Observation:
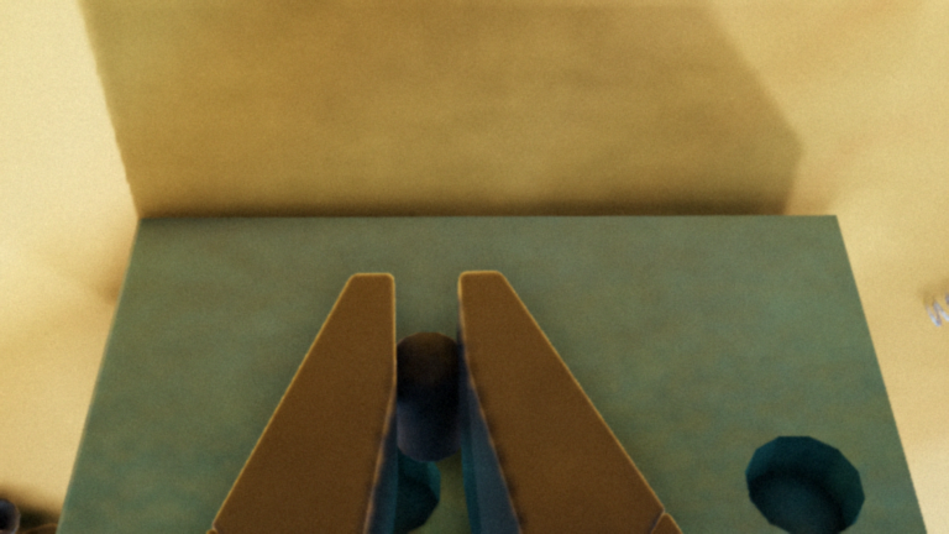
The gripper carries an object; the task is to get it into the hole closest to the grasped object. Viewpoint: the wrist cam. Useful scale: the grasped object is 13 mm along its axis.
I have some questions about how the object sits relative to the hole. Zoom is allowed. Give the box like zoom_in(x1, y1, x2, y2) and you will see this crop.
zoom_in(270, 154, 650, 534)
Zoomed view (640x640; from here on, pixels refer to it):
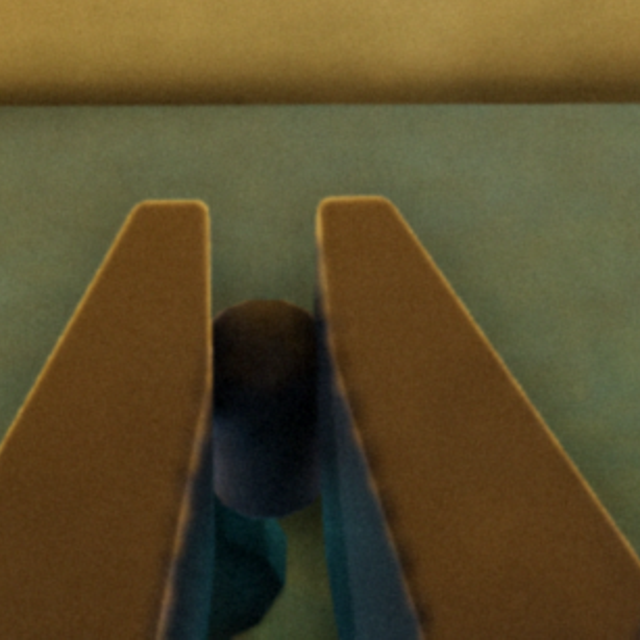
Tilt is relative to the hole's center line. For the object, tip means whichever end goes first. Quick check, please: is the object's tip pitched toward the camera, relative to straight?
Yes
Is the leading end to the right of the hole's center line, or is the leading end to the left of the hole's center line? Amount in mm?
Right, 5.6 mm
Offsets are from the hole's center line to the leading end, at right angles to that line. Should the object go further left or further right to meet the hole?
left
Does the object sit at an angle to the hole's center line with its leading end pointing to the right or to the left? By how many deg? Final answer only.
Left, 1 degree
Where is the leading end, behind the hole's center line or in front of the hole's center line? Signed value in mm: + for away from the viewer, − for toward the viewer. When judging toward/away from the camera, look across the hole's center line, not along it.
1.5
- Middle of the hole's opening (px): [190, 560]
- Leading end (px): [268, 474]
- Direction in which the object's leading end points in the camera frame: [0.00, 0.73, 0.69]
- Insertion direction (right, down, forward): [0.01, 0.65, 0.76]
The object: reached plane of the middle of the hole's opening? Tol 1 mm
No
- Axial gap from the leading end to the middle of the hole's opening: 7.0 mm
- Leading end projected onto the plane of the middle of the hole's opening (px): [272, 531]
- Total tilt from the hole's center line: 6 degrees
